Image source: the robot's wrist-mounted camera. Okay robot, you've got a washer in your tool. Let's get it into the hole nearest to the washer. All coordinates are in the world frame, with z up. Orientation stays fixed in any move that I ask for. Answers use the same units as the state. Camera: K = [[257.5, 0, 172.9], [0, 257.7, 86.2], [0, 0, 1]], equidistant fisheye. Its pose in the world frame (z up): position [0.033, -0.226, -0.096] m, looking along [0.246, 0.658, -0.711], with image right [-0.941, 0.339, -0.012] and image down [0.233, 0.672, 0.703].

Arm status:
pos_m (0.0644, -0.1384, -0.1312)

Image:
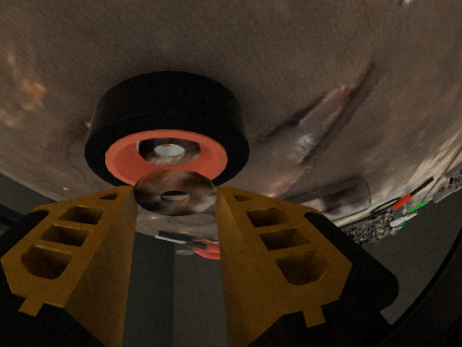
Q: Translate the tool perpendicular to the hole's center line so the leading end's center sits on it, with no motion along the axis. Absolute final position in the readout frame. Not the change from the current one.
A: (0.0703, -0.1340, -0.1312)
